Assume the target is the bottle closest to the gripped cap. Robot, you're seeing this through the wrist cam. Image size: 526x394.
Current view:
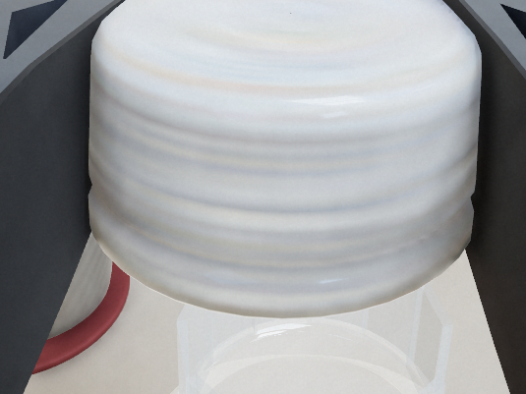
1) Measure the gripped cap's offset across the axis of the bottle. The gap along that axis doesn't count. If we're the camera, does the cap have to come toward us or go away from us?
away from us
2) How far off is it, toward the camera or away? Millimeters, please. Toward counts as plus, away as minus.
+6 mm
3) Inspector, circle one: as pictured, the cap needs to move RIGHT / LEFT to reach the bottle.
Right
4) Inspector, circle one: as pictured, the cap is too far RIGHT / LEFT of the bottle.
Left
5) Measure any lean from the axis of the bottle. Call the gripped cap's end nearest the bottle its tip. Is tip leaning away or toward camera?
toward
